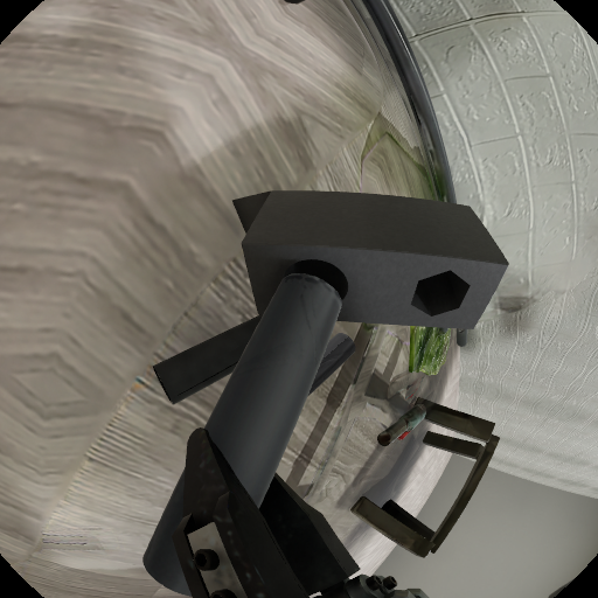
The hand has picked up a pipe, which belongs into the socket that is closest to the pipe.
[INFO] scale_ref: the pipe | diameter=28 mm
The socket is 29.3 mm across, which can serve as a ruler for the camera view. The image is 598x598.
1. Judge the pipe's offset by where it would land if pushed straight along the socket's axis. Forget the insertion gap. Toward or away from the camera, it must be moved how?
Toward the camera

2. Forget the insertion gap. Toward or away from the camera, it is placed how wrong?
Too far away from the camera

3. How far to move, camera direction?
1.3 mm toward the camera.

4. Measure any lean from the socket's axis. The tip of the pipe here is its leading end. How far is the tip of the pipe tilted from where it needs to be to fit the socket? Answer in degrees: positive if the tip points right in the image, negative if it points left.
+12°

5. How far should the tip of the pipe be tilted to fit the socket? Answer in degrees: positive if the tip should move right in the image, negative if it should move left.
-12°

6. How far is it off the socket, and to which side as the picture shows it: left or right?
1.0 mm to the left

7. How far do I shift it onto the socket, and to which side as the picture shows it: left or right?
1.0 mm to the right

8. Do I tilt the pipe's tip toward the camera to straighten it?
No.
